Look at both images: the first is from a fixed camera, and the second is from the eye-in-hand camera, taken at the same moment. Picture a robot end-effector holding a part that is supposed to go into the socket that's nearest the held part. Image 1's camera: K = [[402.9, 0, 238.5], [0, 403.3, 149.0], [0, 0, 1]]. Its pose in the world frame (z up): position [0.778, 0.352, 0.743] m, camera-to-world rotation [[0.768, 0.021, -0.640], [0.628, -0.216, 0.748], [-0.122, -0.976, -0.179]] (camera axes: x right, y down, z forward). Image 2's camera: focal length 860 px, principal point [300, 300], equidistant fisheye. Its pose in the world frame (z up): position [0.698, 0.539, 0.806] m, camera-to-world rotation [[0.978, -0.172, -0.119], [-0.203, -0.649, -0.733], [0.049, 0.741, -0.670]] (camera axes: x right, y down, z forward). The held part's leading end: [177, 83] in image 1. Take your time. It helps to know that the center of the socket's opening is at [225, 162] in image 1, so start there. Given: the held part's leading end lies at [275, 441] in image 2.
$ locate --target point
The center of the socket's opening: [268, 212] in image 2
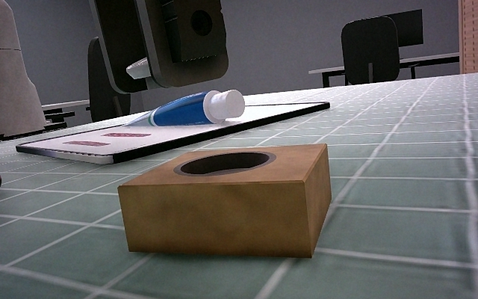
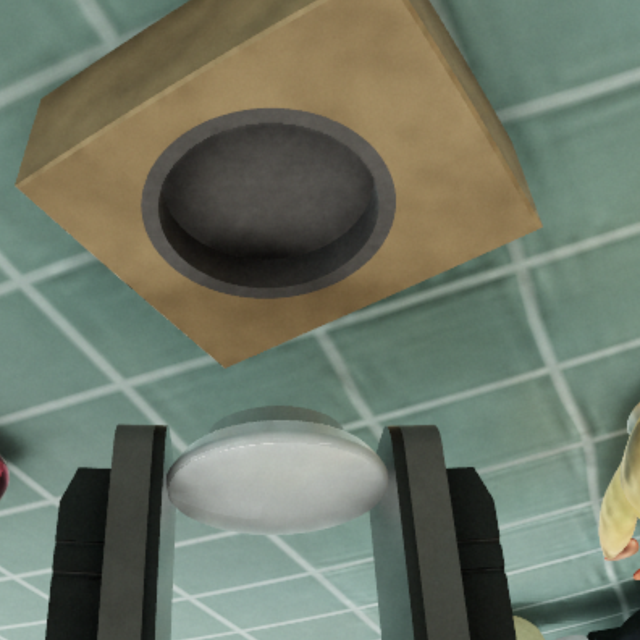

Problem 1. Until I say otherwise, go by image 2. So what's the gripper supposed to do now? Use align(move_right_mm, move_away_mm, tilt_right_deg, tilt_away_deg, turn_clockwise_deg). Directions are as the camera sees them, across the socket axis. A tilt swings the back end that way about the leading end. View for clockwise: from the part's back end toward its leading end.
align(0.2, -14.8, 0, -4, 0)
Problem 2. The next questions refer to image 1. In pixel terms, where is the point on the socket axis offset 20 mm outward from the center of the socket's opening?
[217, 107]
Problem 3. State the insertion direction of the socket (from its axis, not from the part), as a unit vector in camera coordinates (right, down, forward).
[0.12, 0.98, 0.18]
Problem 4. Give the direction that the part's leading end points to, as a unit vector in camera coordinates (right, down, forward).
[0.19, 0.96, 0.22]
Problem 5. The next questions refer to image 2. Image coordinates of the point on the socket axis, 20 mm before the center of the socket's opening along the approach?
[272, 315]
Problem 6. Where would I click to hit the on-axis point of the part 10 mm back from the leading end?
[277, 508]
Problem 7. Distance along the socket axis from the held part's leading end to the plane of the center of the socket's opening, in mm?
29.9 mm
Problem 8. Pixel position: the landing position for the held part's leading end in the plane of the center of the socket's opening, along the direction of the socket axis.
[269, 281]
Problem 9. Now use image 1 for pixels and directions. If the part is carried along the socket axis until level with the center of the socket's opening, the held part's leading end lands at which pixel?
[190, 172]
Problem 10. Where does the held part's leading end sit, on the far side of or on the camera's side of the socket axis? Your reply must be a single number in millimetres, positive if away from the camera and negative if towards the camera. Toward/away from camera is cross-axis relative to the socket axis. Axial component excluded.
-7.8
